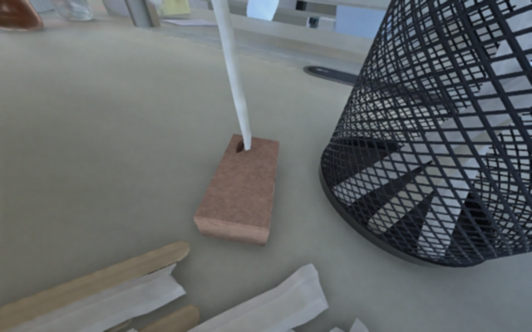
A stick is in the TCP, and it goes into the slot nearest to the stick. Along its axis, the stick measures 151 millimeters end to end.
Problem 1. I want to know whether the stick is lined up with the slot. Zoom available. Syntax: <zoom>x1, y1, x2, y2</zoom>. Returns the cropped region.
<zoom>180, 80, 300, 200</zoom>
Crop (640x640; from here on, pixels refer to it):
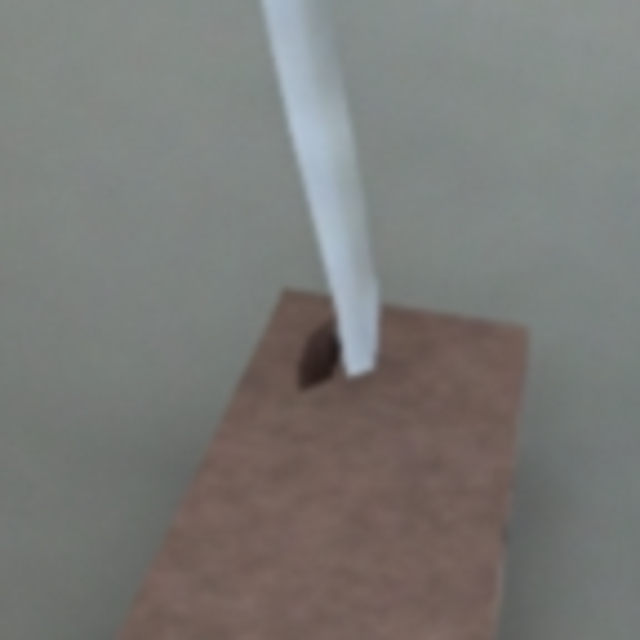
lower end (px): (367, 345)
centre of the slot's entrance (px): (322, 353)
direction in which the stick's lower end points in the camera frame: [0.08, 0.66, 0.75]
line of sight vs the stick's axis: 50.3°
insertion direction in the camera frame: [-0.10, 0.68, 0.72]
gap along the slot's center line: 2.4 mm
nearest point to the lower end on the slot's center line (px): (321, 334)
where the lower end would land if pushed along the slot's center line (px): (366, 365)
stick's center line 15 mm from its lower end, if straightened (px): (370, 202)

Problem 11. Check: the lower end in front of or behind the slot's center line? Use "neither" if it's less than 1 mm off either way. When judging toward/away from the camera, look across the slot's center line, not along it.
in front

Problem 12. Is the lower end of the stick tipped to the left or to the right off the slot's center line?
right

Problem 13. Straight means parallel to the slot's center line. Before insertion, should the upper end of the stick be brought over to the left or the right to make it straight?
right
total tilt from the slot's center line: 10.3°
